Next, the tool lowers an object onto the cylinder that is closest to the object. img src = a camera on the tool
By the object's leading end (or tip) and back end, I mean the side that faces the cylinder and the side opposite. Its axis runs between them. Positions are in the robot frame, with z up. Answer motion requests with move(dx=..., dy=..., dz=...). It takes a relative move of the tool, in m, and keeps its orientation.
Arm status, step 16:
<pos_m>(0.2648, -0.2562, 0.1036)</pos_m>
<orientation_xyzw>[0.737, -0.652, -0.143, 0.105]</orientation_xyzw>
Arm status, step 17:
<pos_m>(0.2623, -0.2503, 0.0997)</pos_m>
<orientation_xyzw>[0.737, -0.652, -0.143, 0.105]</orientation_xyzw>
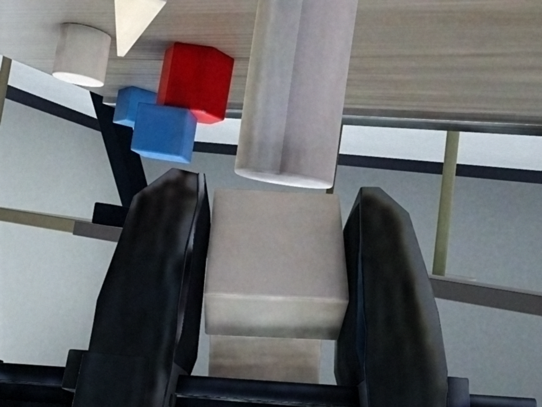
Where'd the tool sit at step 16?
(0.2648, -0.2562, 0.1036)

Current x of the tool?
0.2623 m
